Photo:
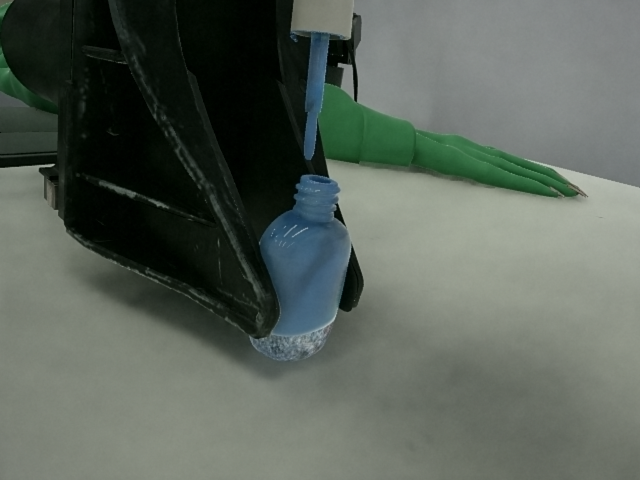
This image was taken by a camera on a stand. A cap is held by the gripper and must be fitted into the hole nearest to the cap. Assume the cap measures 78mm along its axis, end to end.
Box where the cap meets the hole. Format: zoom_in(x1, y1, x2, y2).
zoom_in(210, 40, 390, 220)
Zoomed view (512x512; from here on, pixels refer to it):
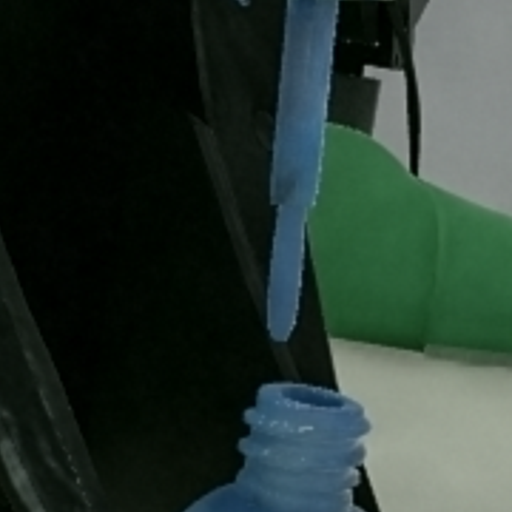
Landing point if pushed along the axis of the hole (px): [273, 370]

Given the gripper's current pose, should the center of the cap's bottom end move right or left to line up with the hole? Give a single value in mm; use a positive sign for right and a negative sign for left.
4.3
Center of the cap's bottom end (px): [279, 339]
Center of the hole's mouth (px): [312, 397]
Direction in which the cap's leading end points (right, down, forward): [-0.11, 0.96, 0.28]

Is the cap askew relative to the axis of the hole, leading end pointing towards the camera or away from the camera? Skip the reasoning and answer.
Towards

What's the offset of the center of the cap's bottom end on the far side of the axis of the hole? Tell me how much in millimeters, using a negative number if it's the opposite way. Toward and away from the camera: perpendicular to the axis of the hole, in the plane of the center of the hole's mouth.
9.1

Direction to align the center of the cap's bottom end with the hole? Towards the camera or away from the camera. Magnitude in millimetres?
9.1 mm towards

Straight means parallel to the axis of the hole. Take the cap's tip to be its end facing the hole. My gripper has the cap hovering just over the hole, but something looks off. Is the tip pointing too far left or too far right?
Too far right.

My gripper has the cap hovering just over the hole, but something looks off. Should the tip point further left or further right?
Further left.
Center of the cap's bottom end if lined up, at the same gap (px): [318, 365]
